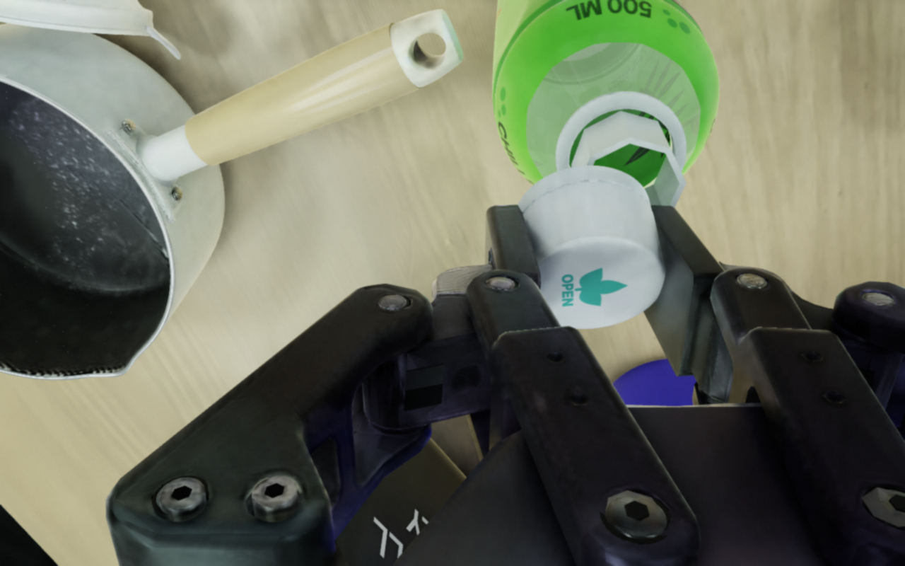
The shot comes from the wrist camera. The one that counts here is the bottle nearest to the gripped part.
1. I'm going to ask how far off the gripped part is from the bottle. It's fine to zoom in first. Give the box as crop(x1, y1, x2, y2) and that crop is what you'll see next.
crop(360, 0, 730, 370)
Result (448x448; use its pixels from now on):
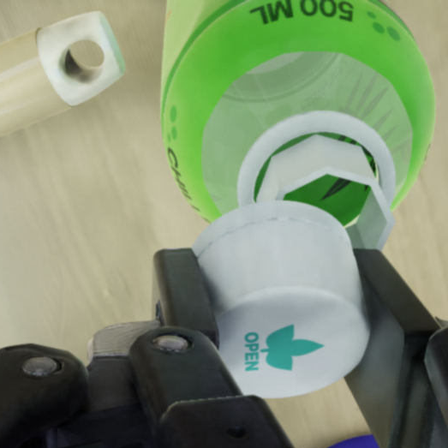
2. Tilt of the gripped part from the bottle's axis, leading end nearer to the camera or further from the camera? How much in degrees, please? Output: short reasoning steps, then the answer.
Leading end at [268, 260]
20 mm back along its center line: [281, 345]
If it were straight, that would be at [277, 316]
The difference has a component of 33.0 px further from the camera
At about 5.1 px/mm, that's 33.0 / 5.1 = 6.5 mm
Its back end leans asin(6.5 / 20) = 19° that way, so its leading end points nearer to the camera
Final answer: nearer, 19°
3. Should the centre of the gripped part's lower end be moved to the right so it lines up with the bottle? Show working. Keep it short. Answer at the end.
Leading end at [268, 260], bottle at [327, 228]
Gap along the axis ≈ 9.2 mm
Pushed straight on, it lands at [264, 238]
Its miss has a component of 63.6 px to the left
Scale that way ≈ 5.39 px/mm
Offset = 63.6 / 5.39 = 11.8 mm
Final answer: yes
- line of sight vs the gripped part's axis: 47°
